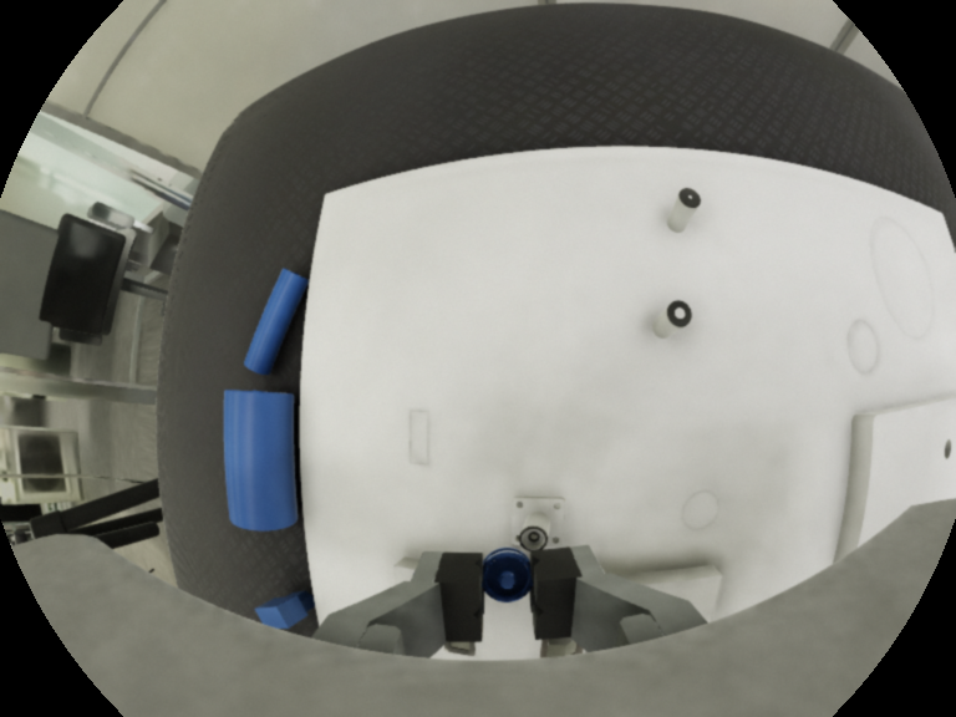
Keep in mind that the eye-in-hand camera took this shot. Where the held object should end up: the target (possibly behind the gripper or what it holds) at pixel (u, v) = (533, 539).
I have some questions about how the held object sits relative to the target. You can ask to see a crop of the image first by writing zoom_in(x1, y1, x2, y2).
zoom_in(430, 490, 610, 670)
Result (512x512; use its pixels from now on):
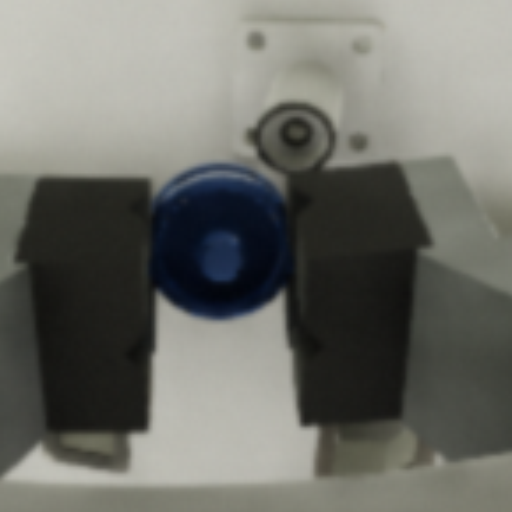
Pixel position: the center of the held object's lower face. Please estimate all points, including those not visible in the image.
[218, 229]
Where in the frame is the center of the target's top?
[294, 140]
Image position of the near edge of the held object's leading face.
[239, 163]
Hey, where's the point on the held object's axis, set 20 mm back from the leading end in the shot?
[221, 256]
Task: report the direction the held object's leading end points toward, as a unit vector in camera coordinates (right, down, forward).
[0.06, 0.47, 0.88]
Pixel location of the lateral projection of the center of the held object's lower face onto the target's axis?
[289, 157]
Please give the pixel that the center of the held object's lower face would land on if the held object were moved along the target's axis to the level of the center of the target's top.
[226, 210]
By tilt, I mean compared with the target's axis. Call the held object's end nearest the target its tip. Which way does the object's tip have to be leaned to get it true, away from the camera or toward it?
Toward
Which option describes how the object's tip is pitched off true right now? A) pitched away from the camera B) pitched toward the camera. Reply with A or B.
A
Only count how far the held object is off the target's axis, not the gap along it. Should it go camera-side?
Yes.
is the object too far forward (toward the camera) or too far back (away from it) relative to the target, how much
too far back, 10 mm
